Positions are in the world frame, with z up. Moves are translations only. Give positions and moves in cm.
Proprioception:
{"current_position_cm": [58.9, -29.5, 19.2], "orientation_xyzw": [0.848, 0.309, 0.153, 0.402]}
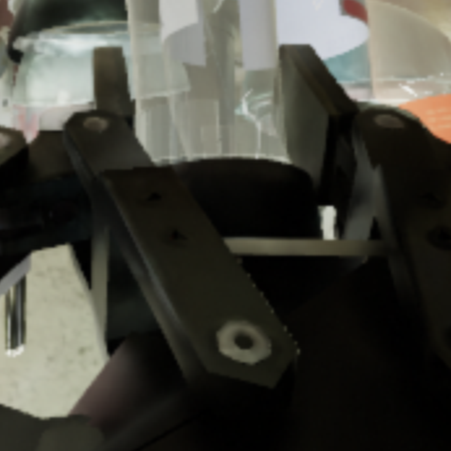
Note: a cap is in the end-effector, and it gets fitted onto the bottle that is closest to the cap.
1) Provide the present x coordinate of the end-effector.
58.9 cm
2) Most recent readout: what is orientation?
[0.848, 0.309, 0.153, 0.402]
